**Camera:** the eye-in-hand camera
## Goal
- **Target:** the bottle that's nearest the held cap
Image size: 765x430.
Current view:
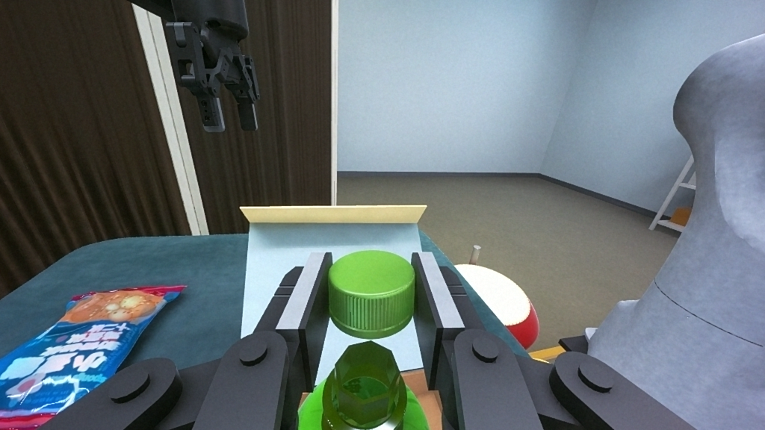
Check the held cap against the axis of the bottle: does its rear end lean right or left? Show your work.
Bottom at (371, 306)
10 mm back along its center line: (371, 283)
If it were straight, that would be at (373, 284)
The difference has a component of 2.1 px left
At about 2.87 px/mm, that's 2.1 / 2.87 = 0.7 mm
Its rear end leans asin(0.7 / 10) = 4° that way, so its bottom points right
=> Left
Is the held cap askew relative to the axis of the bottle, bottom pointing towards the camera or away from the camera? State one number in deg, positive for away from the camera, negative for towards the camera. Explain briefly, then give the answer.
If it were straight, the held cap would be seen about 46° from end-on
It's seen about 50° from end-on
Its rear end leans 50 - 46 = 4° away from the camera, so its bottom points towards the camera
=> -4
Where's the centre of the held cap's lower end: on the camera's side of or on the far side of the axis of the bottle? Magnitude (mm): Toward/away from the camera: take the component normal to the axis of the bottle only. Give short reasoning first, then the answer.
Bottom at (371, 306), bottle at (367, 368)
Gap along the axis ≈ 24.2 mm
Pushed straight on, it lands at (367, 352)
Its miss has a component of 16.4 px away from the camera
Scale that way ≈ 2.4 px/mm
Offset = 16.4 / 2.4 = 6.8 mm
=> Far side, 6.8 mm
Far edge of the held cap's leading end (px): (374, 282)
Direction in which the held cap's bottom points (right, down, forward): [-0.01, 0.94, 0.34]
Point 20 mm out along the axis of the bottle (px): (370, 330)
